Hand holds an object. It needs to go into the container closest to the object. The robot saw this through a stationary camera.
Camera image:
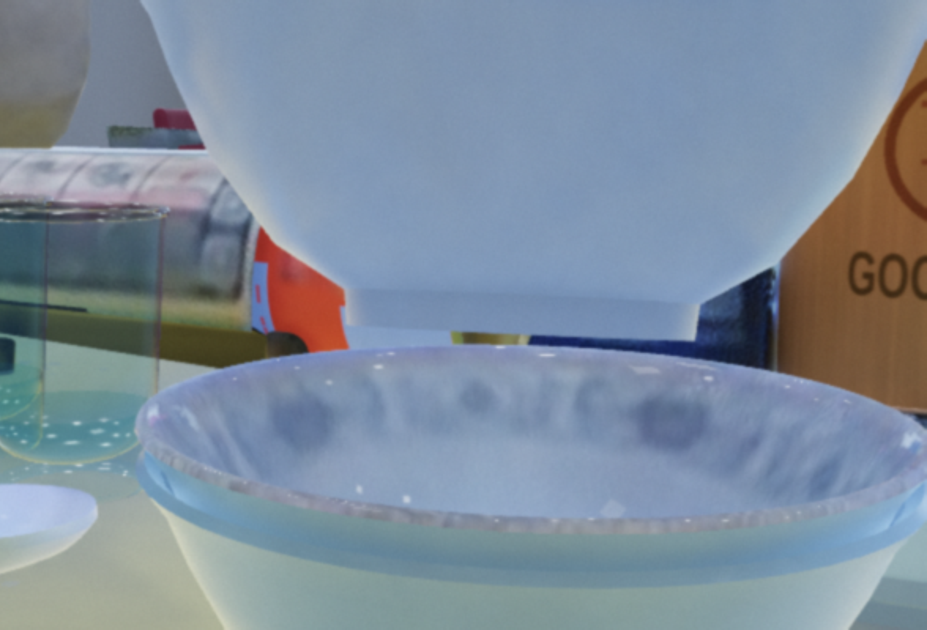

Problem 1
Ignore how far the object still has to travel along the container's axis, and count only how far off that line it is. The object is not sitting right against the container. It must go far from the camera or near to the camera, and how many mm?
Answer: Far from the camera, by 6 mm.
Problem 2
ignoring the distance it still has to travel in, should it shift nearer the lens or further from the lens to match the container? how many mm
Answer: further from the lens, 6 mm
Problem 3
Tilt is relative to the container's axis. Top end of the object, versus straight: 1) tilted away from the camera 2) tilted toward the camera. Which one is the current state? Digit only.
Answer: 1
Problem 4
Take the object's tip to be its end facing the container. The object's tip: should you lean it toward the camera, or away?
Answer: away
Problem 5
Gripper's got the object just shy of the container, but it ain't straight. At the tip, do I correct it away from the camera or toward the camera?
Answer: Away
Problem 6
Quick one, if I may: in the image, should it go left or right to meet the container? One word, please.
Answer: right
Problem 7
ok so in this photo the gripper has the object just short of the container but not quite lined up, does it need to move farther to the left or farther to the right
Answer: farther to the right
